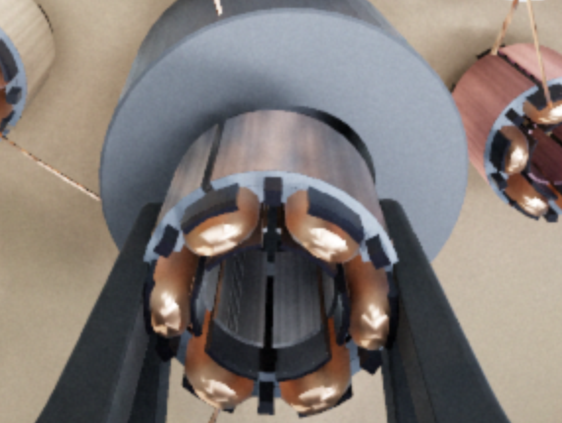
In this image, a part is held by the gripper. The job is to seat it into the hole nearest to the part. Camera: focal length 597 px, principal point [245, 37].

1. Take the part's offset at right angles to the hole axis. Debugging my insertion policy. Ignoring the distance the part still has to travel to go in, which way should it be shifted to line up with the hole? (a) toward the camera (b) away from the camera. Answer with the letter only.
b
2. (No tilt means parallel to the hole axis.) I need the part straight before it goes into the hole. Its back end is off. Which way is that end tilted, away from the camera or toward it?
Toward the camera.
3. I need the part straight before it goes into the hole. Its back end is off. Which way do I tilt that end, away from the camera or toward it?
Away from the camera.
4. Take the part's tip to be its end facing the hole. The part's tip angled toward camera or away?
away
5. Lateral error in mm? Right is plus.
-2.8 mm
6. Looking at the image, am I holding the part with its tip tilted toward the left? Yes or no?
No
